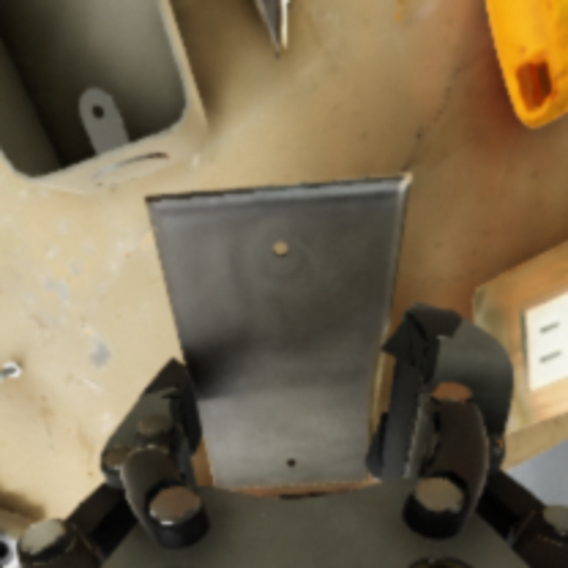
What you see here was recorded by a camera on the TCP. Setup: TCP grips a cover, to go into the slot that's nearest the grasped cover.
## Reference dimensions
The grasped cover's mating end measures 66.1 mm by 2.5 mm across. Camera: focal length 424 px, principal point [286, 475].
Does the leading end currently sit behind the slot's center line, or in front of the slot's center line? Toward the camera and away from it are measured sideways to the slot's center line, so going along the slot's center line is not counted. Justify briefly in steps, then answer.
Leading end at [291, 484], slot at [298, 499]
Gap along the axis ≈ 3.8 mm
Pushed straight in, it lands at [291, 490]
Its miss has a component of 9.3 px away from the viewer
Scale that way ≈ 1.73 px/mm
Offset = 9.3 / 1.73 = 5.4 mm
So: behind
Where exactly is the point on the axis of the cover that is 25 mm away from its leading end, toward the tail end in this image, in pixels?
[290, 441]
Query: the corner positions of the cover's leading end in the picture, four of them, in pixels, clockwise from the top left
[216, 487], [366, 478], [367, 482], [216, 491]
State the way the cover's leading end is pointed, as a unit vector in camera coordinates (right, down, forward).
[0.03, 0.69, 0.72]
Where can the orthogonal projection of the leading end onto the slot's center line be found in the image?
[298, 493]
